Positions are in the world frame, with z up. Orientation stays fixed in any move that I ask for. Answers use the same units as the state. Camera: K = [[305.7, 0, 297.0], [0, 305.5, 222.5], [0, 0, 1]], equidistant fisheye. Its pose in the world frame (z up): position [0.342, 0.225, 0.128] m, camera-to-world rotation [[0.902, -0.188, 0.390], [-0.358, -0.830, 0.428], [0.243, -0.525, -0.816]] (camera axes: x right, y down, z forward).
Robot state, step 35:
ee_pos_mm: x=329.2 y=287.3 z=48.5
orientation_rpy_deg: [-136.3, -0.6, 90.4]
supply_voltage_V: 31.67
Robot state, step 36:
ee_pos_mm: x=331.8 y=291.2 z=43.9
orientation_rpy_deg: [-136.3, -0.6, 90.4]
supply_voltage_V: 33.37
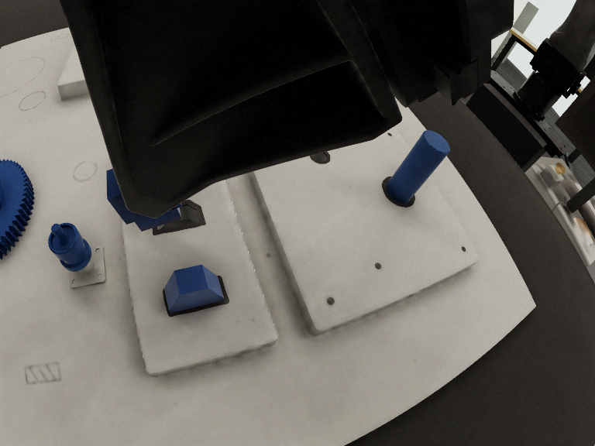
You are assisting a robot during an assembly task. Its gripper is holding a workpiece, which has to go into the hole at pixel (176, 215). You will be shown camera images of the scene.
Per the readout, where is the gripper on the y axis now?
291.2 mm
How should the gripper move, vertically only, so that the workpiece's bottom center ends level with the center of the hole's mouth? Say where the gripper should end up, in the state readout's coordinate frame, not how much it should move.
x=331.8 y=291.2 z=31.0
